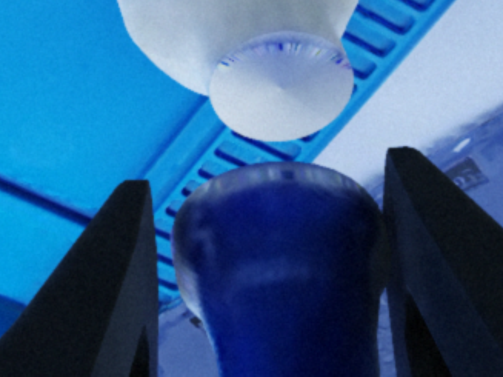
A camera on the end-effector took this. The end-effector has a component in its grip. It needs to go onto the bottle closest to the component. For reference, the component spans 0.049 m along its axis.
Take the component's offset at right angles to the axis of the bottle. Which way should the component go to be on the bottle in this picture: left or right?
right
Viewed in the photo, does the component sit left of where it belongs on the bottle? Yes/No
Yes
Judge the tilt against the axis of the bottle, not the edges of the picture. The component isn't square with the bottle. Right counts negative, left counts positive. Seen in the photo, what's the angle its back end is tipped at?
1.7°
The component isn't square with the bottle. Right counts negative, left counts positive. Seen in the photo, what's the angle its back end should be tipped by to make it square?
-1.7°
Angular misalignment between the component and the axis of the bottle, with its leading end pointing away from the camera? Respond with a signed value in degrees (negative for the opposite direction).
-1.4
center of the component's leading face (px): (276, 232)
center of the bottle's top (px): (281, 89)
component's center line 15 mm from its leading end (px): (294, 347)
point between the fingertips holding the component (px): (268, 208)
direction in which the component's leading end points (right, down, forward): [-0.06, -0.55, 0.83]
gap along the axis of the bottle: 0.021 m
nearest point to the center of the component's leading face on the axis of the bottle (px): (309, 209)
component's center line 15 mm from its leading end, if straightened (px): (298, 343)
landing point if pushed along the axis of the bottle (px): (252, 111)
